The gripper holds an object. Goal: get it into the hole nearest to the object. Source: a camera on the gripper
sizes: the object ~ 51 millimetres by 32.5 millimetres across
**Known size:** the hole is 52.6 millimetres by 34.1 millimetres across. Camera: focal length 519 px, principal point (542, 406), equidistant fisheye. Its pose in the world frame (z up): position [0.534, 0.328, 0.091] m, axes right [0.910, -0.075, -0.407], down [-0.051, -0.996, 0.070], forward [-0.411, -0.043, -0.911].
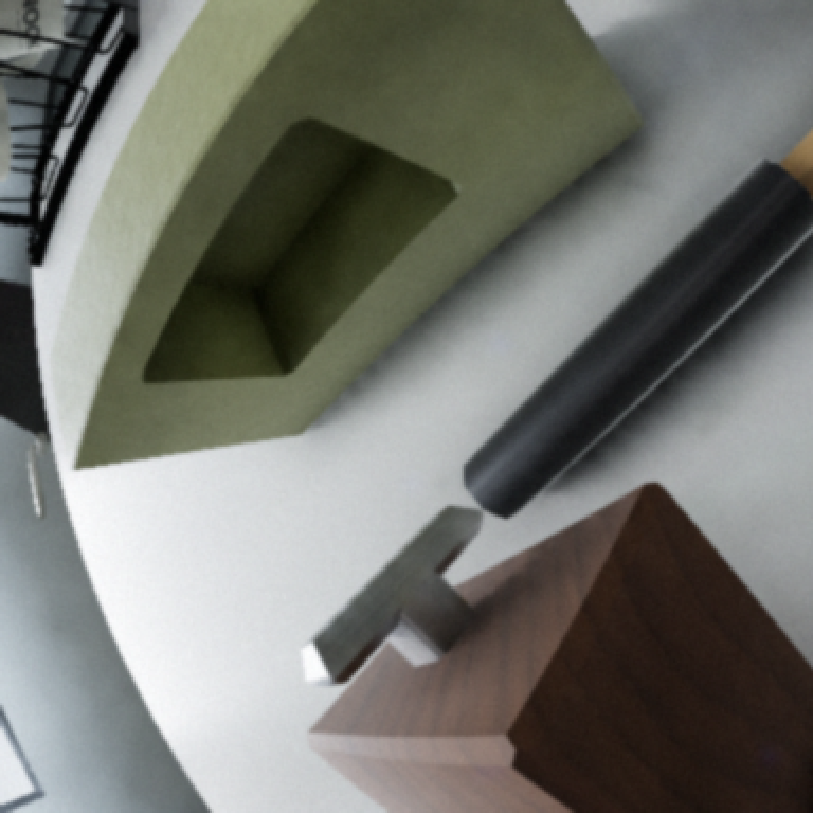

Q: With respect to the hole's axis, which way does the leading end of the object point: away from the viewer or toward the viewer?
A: toward
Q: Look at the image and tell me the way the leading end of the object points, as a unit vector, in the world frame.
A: [-0.54, 0.80, 0.26]
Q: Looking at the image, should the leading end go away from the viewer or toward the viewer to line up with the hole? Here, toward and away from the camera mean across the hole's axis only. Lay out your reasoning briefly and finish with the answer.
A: Leading end at (379, 571), hole at (288, 282)
Gap along the axis ≈ 45.2 mm
Pushed straight in, it lands at (239, 261)
Its miss has a component of 39.0 px toward the viewer
Scale that way ≈ 4.03 px/mm
Offset = 39.0 / 4.03 = 9.7 mm
Answer: away
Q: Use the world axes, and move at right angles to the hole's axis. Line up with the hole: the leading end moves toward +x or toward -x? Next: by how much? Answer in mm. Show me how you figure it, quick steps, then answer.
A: Move to the right ≈ 5.7 mm, along [0.62, 0.35, -0.70]
Move away from the viewer ≈ 9.7 mm, along [-0.61, -0.35, -0.71]
x: 5.7 × 0.62 + 9.7 × -0.61 = -2.4 mm
Answer: 2.4 mm -x
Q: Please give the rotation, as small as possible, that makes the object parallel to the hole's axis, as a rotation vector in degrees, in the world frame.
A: [-13, -7, -4]
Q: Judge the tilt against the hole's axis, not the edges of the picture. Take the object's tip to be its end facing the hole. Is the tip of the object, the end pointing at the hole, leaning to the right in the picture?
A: No
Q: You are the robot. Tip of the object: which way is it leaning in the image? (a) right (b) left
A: b
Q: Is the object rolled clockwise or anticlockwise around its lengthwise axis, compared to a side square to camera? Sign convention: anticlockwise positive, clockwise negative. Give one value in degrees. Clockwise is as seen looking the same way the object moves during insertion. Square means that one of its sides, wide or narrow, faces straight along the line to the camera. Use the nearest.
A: -28
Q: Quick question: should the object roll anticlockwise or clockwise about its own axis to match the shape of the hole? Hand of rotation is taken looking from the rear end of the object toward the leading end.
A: clockwise
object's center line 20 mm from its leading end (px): (501, 691)
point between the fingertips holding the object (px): (721, 783)
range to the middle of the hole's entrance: 8.4 cm
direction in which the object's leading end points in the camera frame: [-0.66, -0.75, -0.05]
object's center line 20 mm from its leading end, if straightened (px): (474, 722)
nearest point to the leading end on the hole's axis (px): (422, 552)
